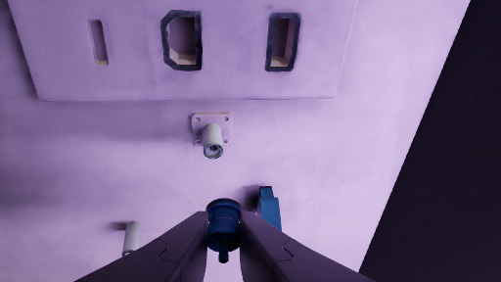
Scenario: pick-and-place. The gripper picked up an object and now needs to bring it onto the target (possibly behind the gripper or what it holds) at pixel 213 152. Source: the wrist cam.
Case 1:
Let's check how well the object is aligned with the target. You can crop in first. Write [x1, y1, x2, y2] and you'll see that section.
[140, 112, 310, 282]
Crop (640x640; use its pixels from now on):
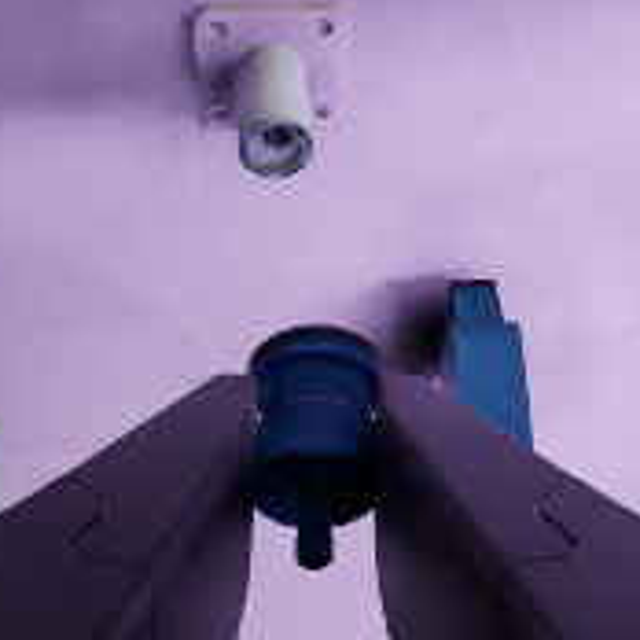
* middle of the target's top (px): [275, 151]

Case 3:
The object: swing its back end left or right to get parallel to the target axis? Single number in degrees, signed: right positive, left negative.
4.5

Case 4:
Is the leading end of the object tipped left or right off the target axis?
right

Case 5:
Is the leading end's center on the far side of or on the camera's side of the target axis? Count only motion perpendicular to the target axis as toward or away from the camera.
far side

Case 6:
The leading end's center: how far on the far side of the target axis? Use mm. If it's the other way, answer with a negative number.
6.5
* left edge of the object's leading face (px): [247, 369]
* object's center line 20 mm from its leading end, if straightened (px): [331, 535]

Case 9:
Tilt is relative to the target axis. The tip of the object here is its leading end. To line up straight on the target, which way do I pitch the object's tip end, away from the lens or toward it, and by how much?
Away from the lens, 2.9°

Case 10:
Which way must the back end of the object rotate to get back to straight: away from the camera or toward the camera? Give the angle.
Toward the camera, 2.9°
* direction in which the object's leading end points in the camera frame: [-0.04, -0.66, 0.75]
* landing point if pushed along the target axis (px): [300, 193]
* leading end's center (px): [316, 366]
